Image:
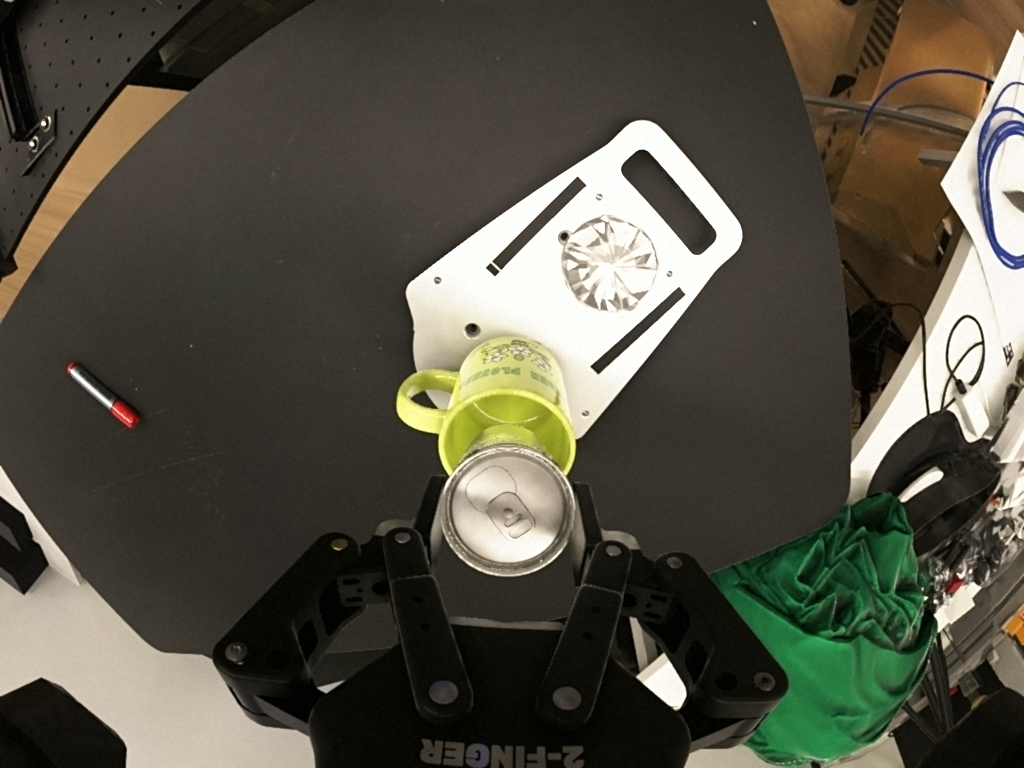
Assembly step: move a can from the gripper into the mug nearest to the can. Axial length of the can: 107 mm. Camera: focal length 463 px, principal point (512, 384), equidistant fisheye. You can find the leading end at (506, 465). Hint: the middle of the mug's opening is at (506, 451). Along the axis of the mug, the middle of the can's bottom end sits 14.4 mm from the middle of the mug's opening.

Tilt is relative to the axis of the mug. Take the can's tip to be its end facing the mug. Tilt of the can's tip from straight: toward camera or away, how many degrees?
Away, 26°
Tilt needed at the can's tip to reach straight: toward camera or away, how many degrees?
Toward, 26°
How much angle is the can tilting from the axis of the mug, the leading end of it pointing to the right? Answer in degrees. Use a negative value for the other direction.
-1
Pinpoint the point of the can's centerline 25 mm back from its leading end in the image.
(507, 472)
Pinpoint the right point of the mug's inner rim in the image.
(570, 454)
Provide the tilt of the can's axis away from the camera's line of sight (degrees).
10
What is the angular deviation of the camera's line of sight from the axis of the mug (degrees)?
34
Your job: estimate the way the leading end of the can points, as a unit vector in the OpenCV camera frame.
[-0.01, 0.00, 1.00]
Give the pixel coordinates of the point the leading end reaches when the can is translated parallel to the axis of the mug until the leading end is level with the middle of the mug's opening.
(507, 451)
